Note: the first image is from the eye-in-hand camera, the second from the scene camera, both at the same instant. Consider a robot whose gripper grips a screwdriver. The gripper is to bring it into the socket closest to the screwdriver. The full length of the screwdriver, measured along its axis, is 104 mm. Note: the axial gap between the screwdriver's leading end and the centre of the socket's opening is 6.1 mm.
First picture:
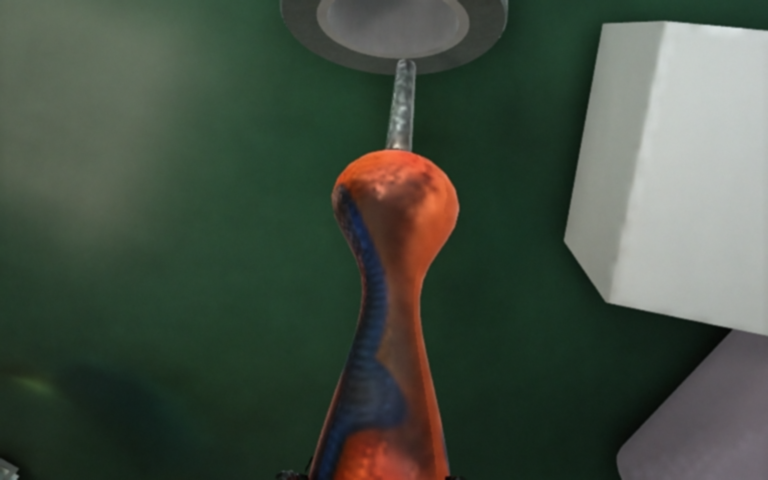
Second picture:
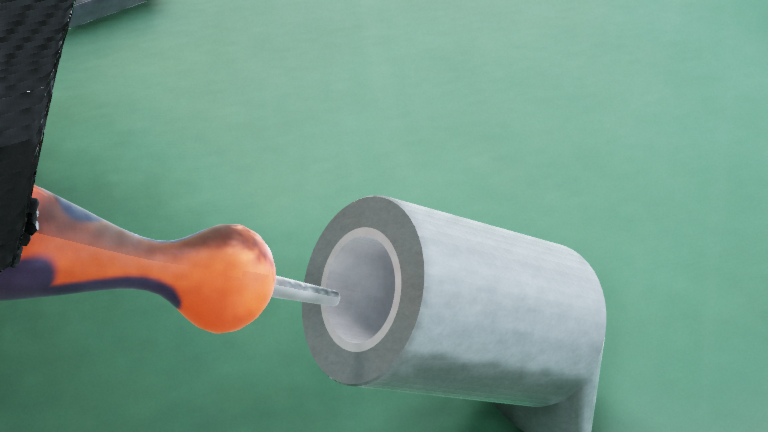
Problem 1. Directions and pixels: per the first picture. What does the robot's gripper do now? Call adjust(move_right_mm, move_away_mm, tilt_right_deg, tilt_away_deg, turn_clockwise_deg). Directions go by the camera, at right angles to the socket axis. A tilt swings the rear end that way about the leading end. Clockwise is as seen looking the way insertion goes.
adjust(-2.6, -1.6, 0, -1, 0)
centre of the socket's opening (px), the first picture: [392, 22]
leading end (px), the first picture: [406, 62]
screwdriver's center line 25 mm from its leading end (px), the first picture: [396, 206]
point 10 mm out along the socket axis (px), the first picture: [389, 78]
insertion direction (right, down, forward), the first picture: [0.06, -0.97, 0.22]
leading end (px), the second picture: [336, 298]
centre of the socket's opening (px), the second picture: [358, 288]
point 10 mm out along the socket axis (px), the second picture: [318, 280]
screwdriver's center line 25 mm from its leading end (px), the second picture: [223, 279]
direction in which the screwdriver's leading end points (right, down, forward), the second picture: [0.76, 0.19, 0.63]
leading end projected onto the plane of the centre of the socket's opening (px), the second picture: [361, 303]
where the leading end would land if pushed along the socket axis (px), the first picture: [408, 29]
